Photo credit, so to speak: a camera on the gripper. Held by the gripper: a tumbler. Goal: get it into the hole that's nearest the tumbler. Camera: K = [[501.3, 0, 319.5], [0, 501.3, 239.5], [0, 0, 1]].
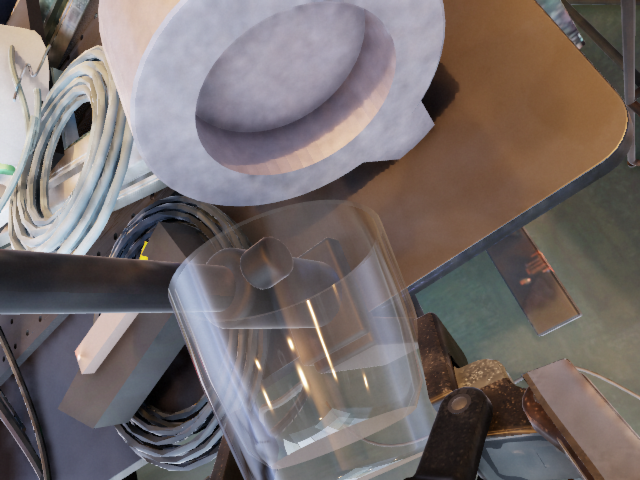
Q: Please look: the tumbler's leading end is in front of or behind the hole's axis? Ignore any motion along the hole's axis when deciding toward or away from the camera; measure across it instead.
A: Behind

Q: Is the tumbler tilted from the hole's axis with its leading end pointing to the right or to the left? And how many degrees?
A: Right, 3°
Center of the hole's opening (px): (300, 101)
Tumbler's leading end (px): (280, 268)
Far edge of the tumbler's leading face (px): (306, 300)
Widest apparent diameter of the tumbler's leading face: 226 px
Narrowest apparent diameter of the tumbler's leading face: 98 px
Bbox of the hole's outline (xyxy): [195, 1, 396, 174]
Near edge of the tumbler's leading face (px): (243, 220)
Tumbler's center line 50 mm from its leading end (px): (333, 408)
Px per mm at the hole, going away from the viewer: 1.9
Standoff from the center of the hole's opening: 49.9 mm
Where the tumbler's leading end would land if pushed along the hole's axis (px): (233, 164)
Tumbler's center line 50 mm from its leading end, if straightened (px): (342, 404)
